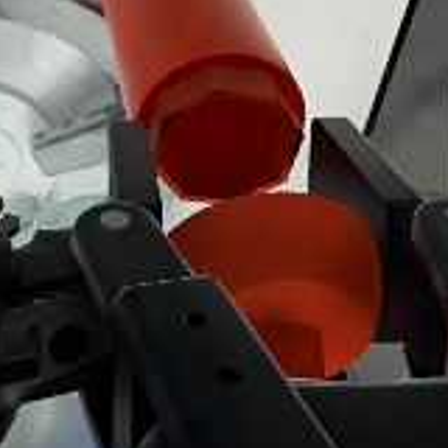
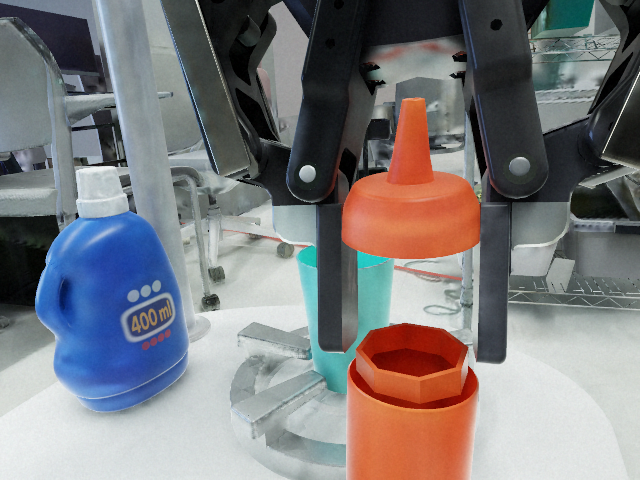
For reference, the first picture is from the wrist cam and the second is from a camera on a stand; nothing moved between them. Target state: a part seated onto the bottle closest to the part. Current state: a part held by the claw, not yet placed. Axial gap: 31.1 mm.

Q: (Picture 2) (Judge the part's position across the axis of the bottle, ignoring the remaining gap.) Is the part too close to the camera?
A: No.
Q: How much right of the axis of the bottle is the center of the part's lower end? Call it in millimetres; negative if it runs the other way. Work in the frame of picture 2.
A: -0.5
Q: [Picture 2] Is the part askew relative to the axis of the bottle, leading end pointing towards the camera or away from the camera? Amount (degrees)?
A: 6° away
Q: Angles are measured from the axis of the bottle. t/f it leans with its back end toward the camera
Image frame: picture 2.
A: true
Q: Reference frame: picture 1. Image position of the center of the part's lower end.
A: (260, 265)
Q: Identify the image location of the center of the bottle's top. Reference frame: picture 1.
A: (226, 150)
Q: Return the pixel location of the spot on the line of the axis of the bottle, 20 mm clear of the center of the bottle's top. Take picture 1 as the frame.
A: (248, 229)
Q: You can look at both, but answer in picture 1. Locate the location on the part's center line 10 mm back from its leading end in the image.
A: (274, 323)
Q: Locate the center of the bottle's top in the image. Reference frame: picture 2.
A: (411, 348)
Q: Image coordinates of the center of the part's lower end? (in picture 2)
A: (409, 231)
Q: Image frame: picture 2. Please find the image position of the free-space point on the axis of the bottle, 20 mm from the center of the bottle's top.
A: (411, 277)
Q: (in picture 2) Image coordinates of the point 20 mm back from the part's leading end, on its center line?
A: (408, 153)
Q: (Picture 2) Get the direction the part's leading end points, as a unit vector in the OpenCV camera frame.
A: [0.09, 0.92, 0.38]
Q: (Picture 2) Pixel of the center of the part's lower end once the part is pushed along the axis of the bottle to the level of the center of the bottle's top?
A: (409, 341)
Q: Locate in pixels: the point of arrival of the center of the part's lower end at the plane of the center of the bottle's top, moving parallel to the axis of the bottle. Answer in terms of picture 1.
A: (223, 136)
